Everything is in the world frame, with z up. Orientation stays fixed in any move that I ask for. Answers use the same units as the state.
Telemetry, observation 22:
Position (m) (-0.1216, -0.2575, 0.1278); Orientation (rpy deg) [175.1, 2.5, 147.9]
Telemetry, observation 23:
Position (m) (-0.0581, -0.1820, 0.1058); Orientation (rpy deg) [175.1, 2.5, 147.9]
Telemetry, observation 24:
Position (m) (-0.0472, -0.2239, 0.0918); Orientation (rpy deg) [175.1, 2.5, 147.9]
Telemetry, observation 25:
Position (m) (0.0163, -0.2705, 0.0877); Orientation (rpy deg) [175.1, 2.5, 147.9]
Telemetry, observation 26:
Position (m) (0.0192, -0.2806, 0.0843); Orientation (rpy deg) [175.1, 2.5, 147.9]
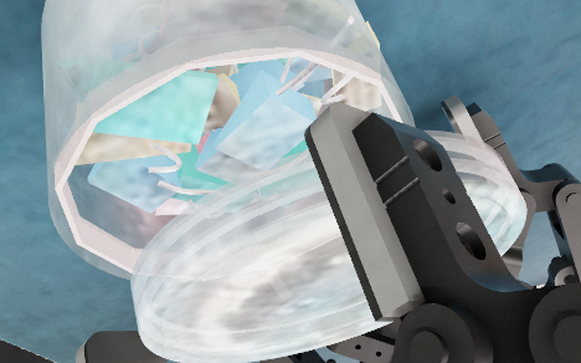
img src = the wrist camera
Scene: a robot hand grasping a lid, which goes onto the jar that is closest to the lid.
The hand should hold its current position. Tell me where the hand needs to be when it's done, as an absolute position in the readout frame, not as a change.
(0.0192, -0.2806, 0.0843)
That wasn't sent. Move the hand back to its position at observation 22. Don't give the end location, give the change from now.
(-0.1408, 0.0231, 0.0435)
